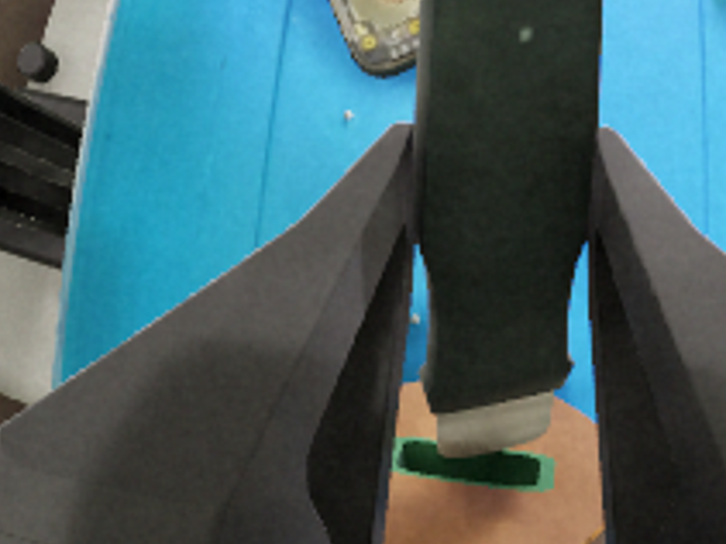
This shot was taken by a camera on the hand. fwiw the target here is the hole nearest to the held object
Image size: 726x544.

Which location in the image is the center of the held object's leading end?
(494, 450)
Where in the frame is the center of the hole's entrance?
(468, 463)
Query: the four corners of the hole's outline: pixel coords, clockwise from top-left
(405, 438), (541, 456), (537, 489), (393, 469)
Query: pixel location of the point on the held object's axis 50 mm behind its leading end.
(502, 246)
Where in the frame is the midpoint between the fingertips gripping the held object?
(503, 157)
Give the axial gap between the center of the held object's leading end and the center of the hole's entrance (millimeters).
5.1 mm
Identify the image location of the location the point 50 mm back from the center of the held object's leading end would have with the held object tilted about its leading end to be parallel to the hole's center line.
(506, 213)
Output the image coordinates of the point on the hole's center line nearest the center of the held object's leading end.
(469, 444)
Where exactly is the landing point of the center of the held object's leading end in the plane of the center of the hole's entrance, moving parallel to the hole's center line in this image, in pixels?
(493, 469)
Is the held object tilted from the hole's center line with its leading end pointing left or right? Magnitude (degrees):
Right, 1 deg
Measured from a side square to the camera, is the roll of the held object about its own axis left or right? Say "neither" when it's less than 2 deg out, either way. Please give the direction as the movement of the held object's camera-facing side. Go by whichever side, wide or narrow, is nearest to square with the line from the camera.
Right
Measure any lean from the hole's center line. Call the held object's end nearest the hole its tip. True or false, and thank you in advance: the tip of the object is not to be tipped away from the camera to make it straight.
True
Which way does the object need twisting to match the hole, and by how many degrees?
Clockwise, 26°
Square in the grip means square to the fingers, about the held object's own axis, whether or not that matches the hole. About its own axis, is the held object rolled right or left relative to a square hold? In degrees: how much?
Right, 19 deg
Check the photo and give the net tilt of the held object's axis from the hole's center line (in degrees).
11 deg
